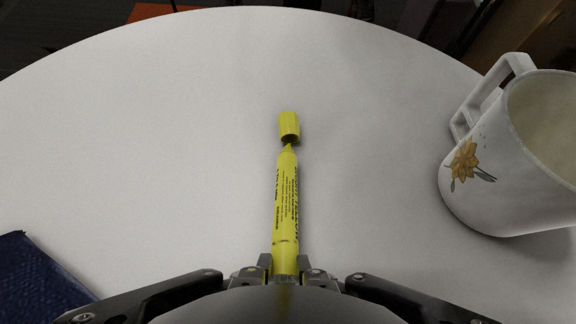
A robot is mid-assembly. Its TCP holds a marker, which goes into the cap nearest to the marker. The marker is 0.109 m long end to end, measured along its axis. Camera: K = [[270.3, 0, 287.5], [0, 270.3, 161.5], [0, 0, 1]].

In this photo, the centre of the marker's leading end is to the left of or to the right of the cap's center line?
Left
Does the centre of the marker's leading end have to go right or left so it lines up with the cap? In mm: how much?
2.0 mm right
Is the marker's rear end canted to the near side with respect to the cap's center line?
Yes
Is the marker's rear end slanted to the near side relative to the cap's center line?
Yes
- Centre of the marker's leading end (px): (288, 143)
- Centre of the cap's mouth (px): (289, 139)
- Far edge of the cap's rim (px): (290, 143)
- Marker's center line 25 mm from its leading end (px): (287, 167)
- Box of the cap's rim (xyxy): [281, 134, 298, 143]
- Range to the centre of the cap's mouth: 23.1 cm
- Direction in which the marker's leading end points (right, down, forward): [0.02, -0.77, 0.64]
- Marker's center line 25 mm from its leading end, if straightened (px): (290, 170)
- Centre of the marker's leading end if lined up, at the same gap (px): (290, 143)
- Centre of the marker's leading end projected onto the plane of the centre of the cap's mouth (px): (287, 139)
